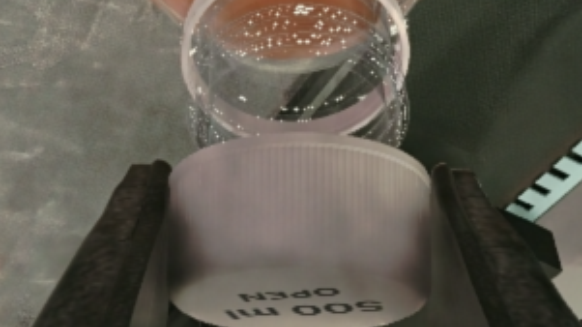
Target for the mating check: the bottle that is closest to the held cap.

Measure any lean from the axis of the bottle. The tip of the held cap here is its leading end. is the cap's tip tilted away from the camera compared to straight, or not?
no

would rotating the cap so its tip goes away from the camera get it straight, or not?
yes

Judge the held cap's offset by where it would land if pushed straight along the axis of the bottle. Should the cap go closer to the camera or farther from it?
Closer

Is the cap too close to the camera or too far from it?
Too far

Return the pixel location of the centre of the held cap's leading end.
(298, 187)

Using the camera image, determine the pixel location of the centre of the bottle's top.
(295, 130)

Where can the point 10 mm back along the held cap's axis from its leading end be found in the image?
(298, 270)

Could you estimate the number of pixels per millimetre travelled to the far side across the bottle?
6.2

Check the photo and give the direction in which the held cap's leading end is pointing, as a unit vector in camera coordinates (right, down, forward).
[0.01, -0.93, 0.37]

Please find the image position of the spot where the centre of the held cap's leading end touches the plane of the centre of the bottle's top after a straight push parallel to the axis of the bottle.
(296, 140)
